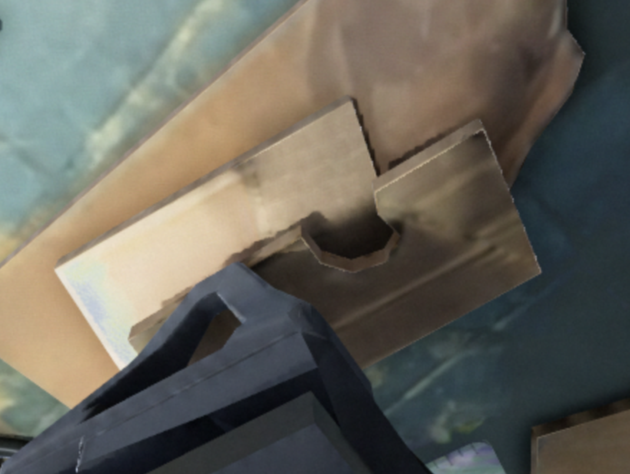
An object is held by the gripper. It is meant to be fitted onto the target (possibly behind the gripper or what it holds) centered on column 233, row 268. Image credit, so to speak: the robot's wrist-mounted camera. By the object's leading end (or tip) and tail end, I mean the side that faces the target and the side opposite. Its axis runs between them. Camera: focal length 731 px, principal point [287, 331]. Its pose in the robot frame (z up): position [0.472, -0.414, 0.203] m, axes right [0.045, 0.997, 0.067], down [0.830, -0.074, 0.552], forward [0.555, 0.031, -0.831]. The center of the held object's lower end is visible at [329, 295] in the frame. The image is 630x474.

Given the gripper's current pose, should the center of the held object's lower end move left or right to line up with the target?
Left
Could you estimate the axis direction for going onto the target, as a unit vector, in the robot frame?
[0.00, 0.00, -1.00]
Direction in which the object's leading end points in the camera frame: [-0.09, -0.55, 0.83]
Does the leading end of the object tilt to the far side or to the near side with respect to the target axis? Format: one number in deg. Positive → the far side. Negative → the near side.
-0.3
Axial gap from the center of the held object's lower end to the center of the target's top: 17.2 mm
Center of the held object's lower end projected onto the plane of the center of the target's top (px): [322, 265]
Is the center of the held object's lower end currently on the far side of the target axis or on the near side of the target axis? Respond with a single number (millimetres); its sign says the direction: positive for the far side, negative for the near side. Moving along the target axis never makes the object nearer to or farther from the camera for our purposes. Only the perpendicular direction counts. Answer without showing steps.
2.7
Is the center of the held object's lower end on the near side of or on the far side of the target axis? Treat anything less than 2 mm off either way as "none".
Far side
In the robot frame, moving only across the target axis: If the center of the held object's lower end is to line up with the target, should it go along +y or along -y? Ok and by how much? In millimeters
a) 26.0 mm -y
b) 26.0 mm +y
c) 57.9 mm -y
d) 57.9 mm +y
a
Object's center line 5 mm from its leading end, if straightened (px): [331, 305]
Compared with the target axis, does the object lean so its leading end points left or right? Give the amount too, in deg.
Left, 1.4°
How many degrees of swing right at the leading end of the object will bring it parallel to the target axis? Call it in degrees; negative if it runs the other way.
1.4
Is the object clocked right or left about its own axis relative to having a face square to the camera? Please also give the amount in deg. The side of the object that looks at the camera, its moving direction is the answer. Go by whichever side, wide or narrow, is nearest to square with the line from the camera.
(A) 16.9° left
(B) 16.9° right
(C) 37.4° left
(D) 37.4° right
A
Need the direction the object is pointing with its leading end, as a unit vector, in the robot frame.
[0.00, -0.03, -1.00]
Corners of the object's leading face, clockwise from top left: [118, 333], [475, 116], [542, 257], [215, 435]
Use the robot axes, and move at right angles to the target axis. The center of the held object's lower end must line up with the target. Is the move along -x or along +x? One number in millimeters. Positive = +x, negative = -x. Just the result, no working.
-1.3
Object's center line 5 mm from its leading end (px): [331, 305]
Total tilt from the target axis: 1.5°
